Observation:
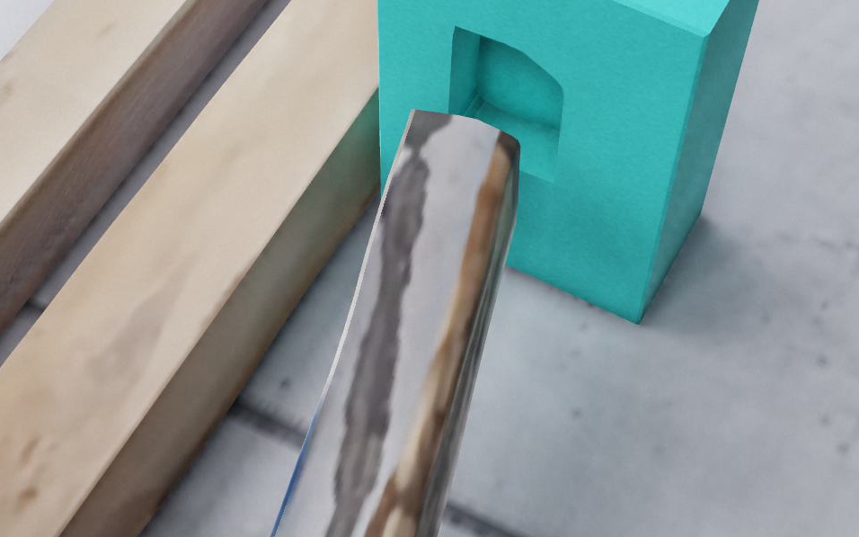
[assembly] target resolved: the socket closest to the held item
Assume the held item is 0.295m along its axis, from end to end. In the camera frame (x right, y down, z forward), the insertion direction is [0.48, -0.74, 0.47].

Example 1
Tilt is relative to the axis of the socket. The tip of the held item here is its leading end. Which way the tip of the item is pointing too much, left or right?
It points too much to the left.

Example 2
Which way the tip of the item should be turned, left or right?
It should be turned to the right.
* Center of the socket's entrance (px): (503, 107)

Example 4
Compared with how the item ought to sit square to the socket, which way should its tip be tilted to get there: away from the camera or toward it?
Away from the camera

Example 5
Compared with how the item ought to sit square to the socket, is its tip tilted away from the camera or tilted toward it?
Toward it
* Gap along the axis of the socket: 14.9 mm
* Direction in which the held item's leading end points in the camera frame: [0.26, -0.87, 0.42]

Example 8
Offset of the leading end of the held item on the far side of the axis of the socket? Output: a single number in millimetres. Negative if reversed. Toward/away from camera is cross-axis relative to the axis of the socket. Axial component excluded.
0.2
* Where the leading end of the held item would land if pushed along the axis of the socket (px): (501, 106)
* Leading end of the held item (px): (465, 160)
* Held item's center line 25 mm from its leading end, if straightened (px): (400, 258)
